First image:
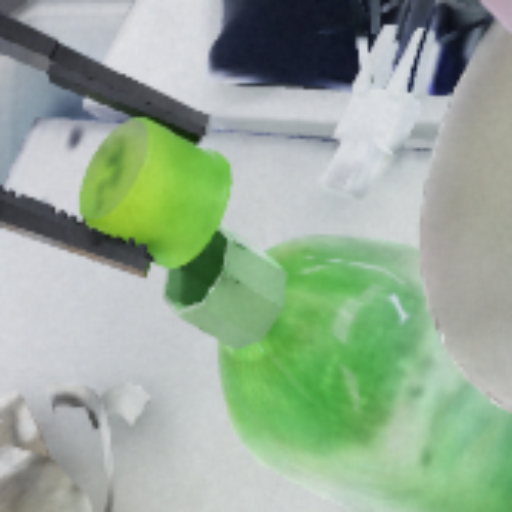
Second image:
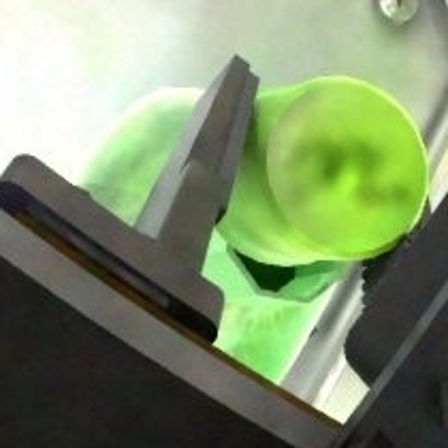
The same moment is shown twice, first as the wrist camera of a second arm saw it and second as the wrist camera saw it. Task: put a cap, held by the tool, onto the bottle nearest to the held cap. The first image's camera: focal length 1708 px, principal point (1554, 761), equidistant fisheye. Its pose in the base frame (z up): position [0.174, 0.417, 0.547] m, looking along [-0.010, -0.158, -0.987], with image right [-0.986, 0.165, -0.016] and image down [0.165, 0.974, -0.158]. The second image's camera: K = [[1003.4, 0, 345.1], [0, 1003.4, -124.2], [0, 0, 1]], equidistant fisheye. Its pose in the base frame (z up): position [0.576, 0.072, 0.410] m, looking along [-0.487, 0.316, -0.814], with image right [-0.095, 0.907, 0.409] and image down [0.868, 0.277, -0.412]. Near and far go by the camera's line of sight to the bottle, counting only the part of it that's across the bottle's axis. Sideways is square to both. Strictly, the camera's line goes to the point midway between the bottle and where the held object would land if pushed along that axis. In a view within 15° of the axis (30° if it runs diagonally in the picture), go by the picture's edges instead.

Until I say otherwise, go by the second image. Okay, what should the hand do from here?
Move the cap 1.3 cm toward the bottom of the picture and 0.4 cm further from the camera. Then push it straight on.

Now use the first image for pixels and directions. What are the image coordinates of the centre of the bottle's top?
(195, 267)

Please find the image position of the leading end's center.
(191, 210)

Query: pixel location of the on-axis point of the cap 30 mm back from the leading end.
(125, 168)

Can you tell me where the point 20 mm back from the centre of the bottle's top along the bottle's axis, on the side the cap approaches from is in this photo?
(154, 241)

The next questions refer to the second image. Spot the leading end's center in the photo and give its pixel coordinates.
(281, 176)

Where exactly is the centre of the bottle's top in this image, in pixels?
(292, 236)

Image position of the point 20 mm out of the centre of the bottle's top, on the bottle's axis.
(328, 226)

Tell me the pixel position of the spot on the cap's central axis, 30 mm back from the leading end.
(339, 155)

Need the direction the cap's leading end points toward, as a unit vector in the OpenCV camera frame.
[-0.40, 0.39, 0.83]

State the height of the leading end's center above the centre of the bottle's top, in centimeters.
1.5 cm

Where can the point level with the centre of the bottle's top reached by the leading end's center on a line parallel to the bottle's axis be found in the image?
(257, 186)

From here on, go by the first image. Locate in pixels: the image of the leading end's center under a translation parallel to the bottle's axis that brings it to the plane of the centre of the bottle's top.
(221, 230)

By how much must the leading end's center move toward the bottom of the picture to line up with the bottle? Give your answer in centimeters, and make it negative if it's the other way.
1.3

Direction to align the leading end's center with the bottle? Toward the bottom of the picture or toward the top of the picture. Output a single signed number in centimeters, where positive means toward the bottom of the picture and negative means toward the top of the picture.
1.3
